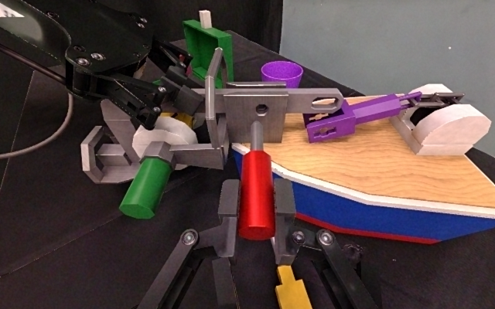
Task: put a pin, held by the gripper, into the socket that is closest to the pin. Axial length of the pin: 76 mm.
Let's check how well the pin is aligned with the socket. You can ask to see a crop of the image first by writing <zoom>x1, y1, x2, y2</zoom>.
<zoom>210, 60, 310, 160</zoom>
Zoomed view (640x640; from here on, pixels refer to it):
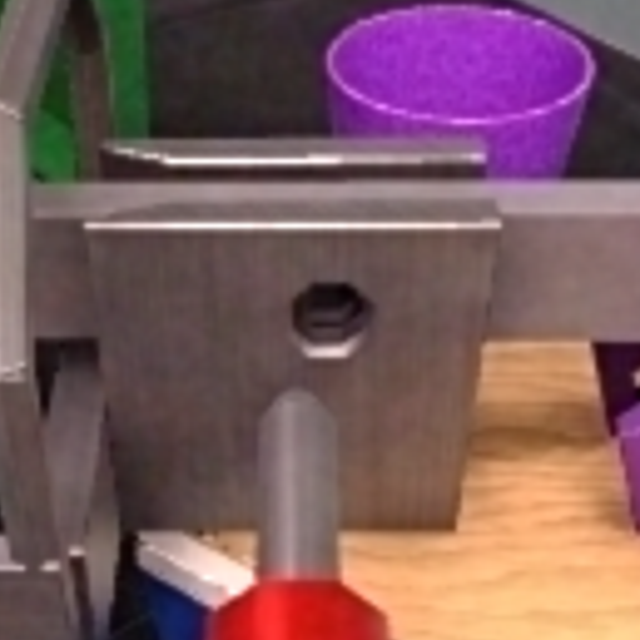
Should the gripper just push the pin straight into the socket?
Not yet. Shift the pin 0.41 cm right and 0.74 cm to the far side. Then slide it straight in.
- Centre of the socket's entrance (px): (330, 319)
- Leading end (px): (296, 403)
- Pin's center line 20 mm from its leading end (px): (297, 533)
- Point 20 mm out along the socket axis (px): (333, 420)
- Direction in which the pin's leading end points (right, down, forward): [0.03, -0.74, 0.67]
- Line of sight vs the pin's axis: 39°
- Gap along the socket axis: 2.61 cm
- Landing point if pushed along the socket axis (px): (296, 270)
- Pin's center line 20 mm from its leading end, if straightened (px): (297, 531)
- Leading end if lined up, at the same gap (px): (334, 454)
